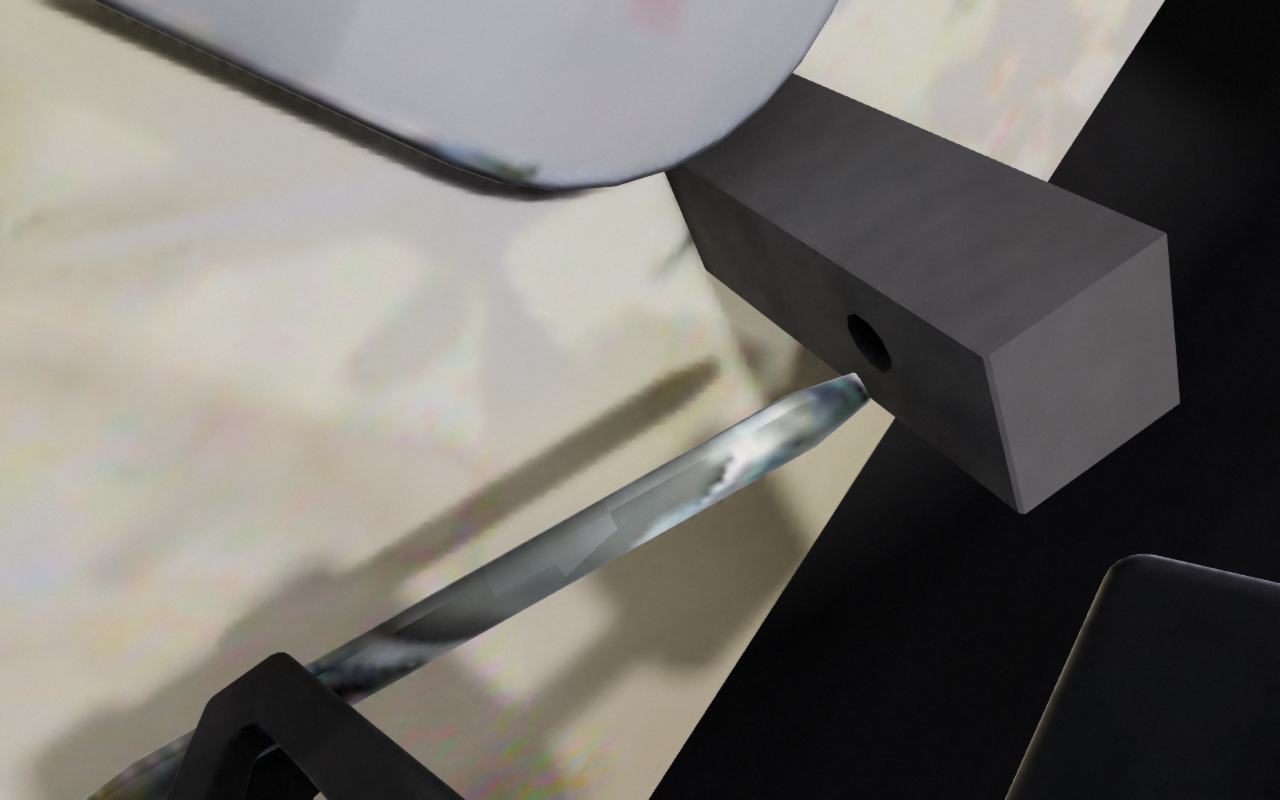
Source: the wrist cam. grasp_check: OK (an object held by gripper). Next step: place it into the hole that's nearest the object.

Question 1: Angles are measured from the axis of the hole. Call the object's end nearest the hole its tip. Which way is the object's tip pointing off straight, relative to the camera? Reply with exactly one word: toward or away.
toward
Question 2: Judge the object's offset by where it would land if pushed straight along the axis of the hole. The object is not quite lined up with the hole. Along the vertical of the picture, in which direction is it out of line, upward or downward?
Downward
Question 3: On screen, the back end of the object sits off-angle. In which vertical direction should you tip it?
Down
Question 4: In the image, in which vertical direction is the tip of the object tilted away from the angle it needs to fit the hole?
Down
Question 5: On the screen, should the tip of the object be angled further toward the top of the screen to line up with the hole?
Yes
